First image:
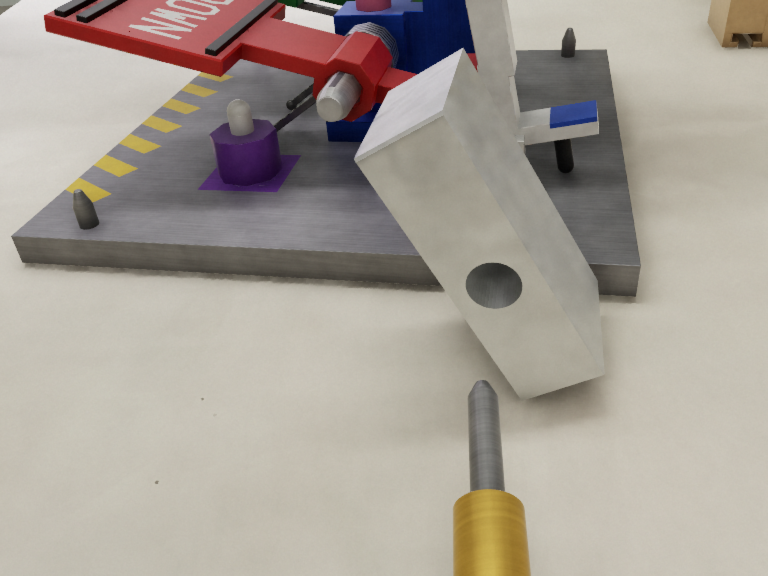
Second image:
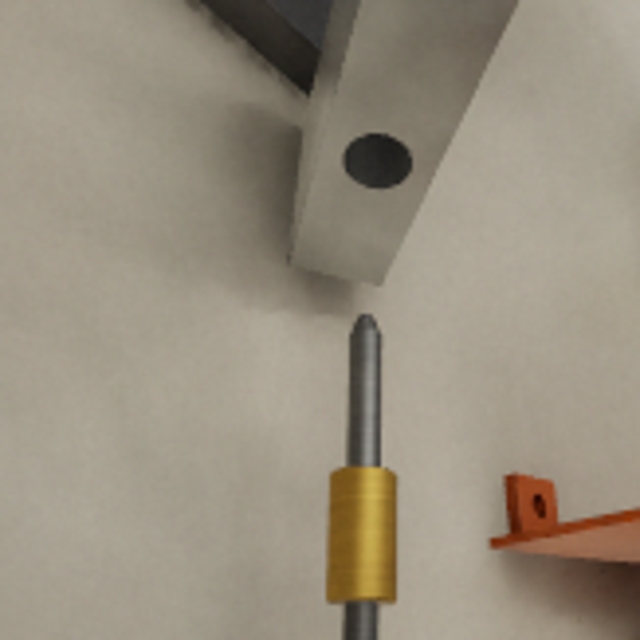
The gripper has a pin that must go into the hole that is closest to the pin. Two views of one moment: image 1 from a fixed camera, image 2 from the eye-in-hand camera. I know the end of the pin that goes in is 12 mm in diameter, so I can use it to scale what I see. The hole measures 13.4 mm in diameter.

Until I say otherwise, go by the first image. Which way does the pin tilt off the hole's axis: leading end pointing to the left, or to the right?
Left
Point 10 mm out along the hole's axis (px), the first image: (490, 311)
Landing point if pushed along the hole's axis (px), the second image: (378, 162)
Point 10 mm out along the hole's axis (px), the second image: (374, 205)
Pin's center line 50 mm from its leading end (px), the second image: (361, 594)
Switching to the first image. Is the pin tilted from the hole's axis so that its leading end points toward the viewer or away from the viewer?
Toward
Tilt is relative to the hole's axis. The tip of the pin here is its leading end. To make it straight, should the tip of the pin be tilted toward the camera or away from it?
The tip should be tilted 2° away from the camera.
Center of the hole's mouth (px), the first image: (493, 286)
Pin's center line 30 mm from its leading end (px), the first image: (488, 513)
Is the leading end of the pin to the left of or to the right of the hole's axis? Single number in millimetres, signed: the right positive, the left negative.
0.1
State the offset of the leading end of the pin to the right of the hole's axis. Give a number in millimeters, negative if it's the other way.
0.1
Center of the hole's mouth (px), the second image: (377, 162)
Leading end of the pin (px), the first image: (482, 384)
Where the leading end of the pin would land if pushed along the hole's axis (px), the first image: (494, 286)
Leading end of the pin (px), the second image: (366, 317)
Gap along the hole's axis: 34.1 mm
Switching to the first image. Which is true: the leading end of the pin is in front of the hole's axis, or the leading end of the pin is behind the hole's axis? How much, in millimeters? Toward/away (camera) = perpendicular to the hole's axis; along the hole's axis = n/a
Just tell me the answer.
0.0 mm
